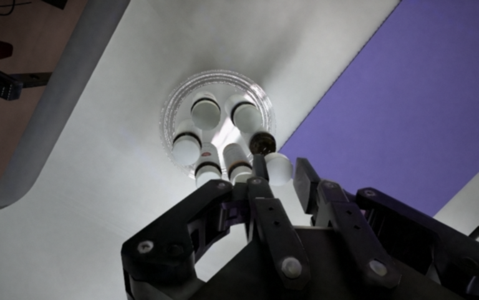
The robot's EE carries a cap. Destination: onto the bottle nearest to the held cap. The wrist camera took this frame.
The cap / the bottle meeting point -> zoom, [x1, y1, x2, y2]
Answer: [230, 100, 330, 200]
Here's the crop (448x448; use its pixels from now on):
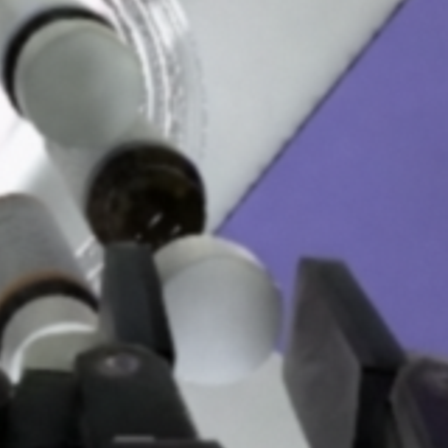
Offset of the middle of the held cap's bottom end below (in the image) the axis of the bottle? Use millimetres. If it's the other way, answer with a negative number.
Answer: 4.0
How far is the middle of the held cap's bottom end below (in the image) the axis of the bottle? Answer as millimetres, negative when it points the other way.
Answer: 4.0
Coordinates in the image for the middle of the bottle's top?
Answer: (159, 220)
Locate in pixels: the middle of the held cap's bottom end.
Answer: (197, 295)
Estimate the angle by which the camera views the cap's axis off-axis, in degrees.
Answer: 22 deg
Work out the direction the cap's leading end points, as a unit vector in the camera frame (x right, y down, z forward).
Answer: [-0.10, -0.23, 0.97]
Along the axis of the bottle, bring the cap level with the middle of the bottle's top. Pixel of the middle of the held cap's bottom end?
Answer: (156, 240)
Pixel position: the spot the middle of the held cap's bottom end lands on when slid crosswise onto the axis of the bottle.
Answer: (200, 272)
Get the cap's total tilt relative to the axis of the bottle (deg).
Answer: 6 deg
